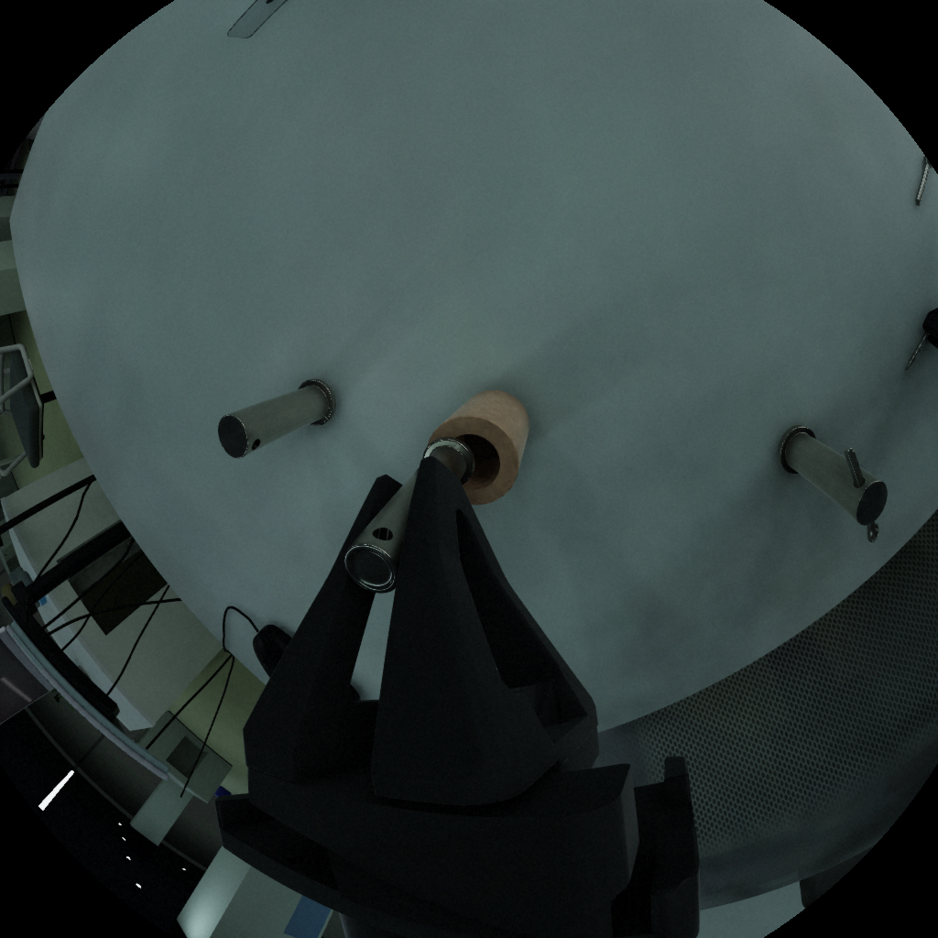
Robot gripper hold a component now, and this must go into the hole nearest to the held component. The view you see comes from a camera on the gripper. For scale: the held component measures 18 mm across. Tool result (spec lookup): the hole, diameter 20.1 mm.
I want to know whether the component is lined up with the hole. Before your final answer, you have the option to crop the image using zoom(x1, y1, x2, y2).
zoom(350, 390, 530, 570)
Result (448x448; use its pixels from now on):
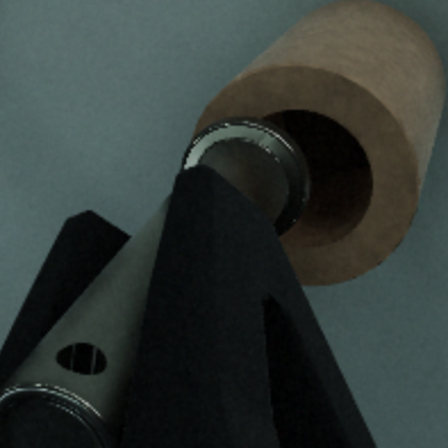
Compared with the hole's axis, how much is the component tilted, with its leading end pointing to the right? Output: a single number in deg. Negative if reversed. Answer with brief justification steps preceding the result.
Leading end at (247, 176)
50 mm back along its center line: (107, 369)
If it were straight, that would be at (105, 364)
The difference has a component of 1.2 px to the right
At about 9.99 px/mm, that's 1.2 / 9.99 = 0.1 mm
Its back end leans asin(0.1 / 50) = 0° that way
Answer: 0
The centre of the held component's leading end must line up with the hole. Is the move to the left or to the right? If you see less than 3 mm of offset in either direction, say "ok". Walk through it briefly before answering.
Leading end at (247, 176), hole at (300, 180)
Gap along the axis ≈ 0.3 mm
Pushed straight in, it lands at (248, 176)
Its miss has a component of 52.2 px to the left
Scale that way ≈ 7.08 px/mm
Offset = 52.2 / 7.08 = 7.4 mm
Answer: right
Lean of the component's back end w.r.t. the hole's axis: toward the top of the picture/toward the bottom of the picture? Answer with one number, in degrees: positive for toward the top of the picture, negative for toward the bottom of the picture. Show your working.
Leading end at (247, 176)
50 mm back along its center line: (107, 369)
If it were straight, that would be at (105, 364)
The difference has a component of 5.5 px toward the bottom of the picture
At about 9.24 px/mm, that's 5.5 / 9.24 = 0.6 mm
Its back end leans asin(0.6 / 50) = 1° that way, so its leading end points toward the top of the picture
Answer: -1
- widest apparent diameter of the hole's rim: 147 px
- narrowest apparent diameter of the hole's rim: 134 px
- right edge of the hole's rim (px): (372, 186)
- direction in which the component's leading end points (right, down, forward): [0.21, -0.37, 0.90]
